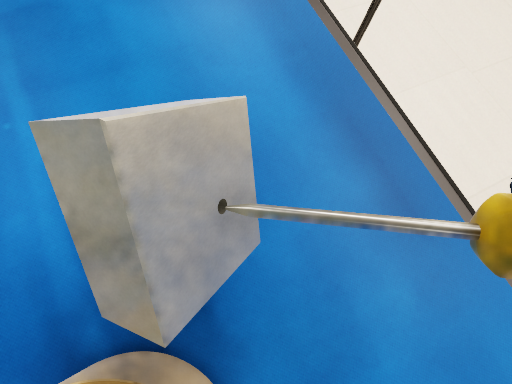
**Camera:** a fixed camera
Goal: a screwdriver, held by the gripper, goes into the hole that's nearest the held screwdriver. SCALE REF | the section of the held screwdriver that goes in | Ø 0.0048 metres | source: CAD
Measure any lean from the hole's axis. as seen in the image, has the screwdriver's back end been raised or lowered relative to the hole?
it's been raised.
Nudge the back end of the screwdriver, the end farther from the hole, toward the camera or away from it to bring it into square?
Toward the camera
